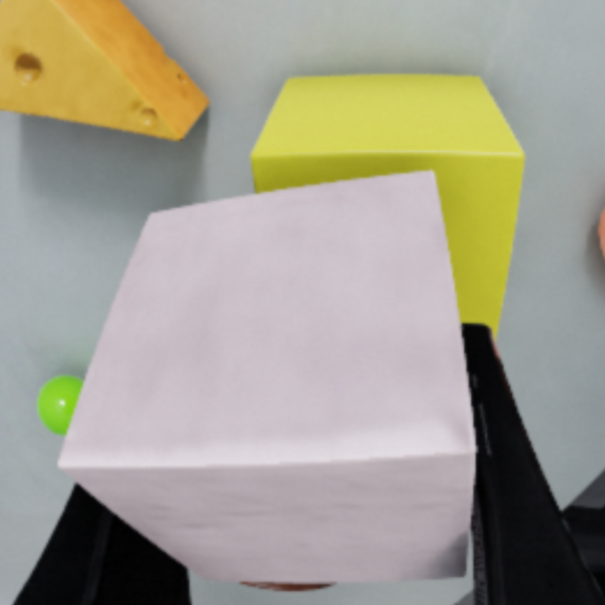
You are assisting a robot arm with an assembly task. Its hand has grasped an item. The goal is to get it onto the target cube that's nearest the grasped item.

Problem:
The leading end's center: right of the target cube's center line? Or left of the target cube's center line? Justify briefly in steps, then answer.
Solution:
Leading end at [314, 291], target cube at [388, 264]
Gap along the axis ≈ 7.7 mm
Pushed straight on, it lands at [317, 272]
Its miss has a component of 70.2 px left
Scale that way ≈ 4.14 px/mm
Offset = 70.2 / 4.14 = 17.0 mm
=> left
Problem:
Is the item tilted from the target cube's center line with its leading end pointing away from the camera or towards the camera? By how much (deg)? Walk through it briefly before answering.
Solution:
If it were straight, the item would be seen about 39° from end-on
It's seen about 46° from end-on
Its rear end leans 46 - 39 = 7° away from the camera, so its leading end points towards the camera
=> towards, 7°
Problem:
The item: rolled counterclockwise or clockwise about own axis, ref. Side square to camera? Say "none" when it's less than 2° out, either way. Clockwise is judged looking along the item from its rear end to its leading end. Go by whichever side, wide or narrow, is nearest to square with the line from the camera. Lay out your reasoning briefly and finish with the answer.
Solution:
Across its leading end, its midline runs from [197, 305] to [442, 278]
Square to the camera, that would run from [189, 282] to [439, 302]
So it's rolled about 16° counterclockwise
=> counterclockwise
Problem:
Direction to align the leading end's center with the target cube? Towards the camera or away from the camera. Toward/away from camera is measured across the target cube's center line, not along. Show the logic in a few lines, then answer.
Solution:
Leading end at [314, 291], target cube at [388, 264]
Gap along the axis ≈ 7.7 mm
Pushed straight on, it lands at [317, 272]
Its miss has a component of 12.3 px away from the camera
Scale that way ≈ 3.35 px/mm
Offset = 12.3 / 3.35 = 3.7 mm
=> towards
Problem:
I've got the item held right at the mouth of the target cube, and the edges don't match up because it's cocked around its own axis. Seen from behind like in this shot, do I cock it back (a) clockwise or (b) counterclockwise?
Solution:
a
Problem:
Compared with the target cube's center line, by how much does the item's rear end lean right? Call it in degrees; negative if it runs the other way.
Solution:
2
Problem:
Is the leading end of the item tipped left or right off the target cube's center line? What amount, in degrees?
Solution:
left, 2°
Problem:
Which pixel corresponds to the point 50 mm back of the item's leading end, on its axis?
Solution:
[299, 491]
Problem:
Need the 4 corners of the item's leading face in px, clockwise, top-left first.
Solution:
[148, 212], [433, 168], [447, 357], [235, 375]
